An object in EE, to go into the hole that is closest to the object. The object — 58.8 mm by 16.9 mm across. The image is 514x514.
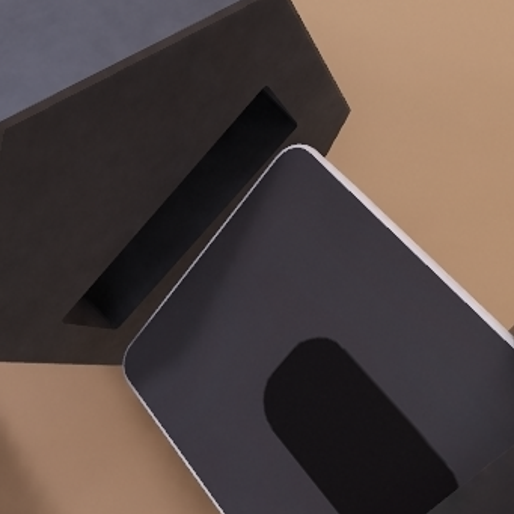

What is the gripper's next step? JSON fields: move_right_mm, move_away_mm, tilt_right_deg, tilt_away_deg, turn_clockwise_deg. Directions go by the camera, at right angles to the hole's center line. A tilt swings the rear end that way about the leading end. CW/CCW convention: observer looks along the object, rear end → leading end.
{"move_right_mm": 0.3, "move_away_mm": -0.3, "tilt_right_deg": 3, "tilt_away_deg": 15, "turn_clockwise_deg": 5}
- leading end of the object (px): (226, 265)
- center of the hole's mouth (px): (183, 220)
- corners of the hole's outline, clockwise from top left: (266, 83), (298, 125), (116, 329), (59, 322)
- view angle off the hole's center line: 62 deg
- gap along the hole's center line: 13 mm
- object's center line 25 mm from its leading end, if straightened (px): (309, 352)
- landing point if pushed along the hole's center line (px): (183, 221)
